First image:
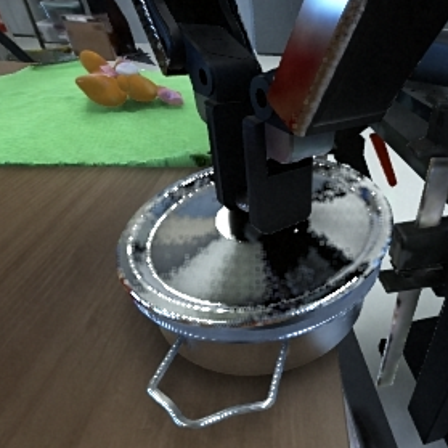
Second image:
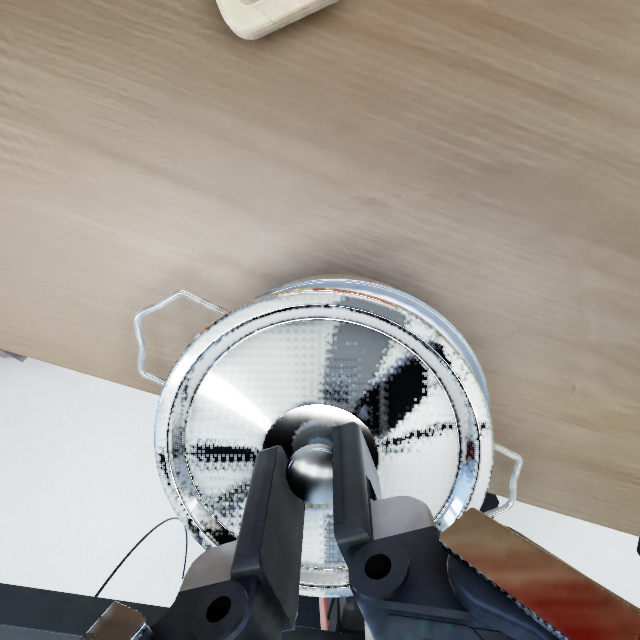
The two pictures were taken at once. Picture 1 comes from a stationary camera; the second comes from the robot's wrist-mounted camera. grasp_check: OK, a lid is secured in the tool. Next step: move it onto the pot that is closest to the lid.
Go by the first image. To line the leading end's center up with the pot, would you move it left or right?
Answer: left
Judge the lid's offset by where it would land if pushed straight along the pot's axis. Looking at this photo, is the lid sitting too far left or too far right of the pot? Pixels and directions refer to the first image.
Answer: It's sitting too far right.
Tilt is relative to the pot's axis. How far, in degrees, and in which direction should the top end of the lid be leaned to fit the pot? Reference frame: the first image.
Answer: 6° to the right
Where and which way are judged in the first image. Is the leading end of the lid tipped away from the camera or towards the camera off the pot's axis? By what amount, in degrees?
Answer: away, 3 deg
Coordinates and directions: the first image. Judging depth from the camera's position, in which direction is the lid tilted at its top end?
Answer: Toward the camera's position
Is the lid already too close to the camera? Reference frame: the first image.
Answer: Yes
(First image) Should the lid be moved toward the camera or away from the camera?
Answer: away from the camera
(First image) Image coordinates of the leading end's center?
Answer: (265, 222)
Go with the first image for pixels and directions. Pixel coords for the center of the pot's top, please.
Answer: (264, 241)
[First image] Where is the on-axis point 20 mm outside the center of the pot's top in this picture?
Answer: (261, 199)
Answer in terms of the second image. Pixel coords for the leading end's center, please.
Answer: (320, 450)
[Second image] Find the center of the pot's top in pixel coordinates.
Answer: (334, 427)
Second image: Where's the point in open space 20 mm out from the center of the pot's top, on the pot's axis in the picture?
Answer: (333, 468)
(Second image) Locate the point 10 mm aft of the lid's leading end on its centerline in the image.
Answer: (318, 470)
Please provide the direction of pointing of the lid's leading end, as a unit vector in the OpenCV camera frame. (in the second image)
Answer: [0.06, -0.23, 0.97]
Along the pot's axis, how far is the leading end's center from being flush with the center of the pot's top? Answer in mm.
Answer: 12.2 mm
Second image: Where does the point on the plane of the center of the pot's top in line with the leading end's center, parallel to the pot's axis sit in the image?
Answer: (321, 427)
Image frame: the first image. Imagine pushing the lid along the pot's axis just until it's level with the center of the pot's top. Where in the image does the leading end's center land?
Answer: (267, 247)
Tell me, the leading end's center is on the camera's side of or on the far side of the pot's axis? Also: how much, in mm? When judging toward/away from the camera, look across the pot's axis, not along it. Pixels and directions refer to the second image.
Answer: far side, 0.2 mm
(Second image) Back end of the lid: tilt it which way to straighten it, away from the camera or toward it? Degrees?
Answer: Away from the camera, 6°
